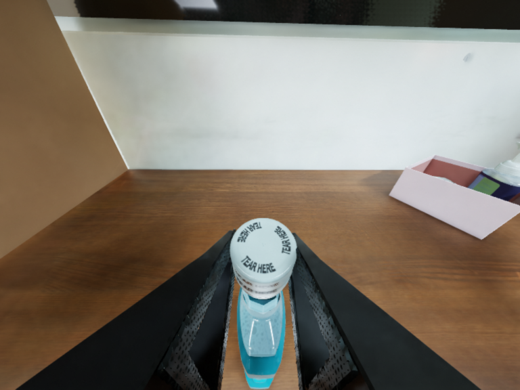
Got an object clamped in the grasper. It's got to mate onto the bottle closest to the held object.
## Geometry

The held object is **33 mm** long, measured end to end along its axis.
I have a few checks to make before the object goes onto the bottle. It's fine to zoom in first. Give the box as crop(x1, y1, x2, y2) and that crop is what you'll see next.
crop(170, 170, 330, 330)
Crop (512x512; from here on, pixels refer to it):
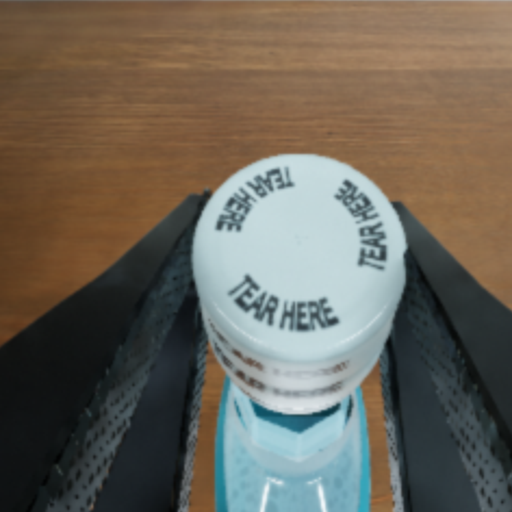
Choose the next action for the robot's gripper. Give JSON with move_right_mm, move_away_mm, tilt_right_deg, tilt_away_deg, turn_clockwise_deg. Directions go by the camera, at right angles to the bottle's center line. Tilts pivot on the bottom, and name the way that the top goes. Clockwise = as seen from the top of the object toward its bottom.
{"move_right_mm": 0.2, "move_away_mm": -0.3, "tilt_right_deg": 0, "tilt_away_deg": 11, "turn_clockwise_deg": 0}
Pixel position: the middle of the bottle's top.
(294, 369)
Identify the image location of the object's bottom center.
(296, 316)
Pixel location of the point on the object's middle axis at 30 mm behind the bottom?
(299, 246)
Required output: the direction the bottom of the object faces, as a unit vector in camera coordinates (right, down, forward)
[0.00, 0.68, 0.73]
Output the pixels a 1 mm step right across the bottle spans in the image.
4.7
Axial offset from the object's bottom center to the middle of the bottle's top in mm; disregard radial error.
20.9 mm
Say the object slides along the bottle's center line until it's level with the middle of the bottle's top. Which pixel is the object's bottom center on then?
(294, 367)
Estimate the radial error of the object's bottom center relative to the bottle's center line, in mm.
0.4 mm
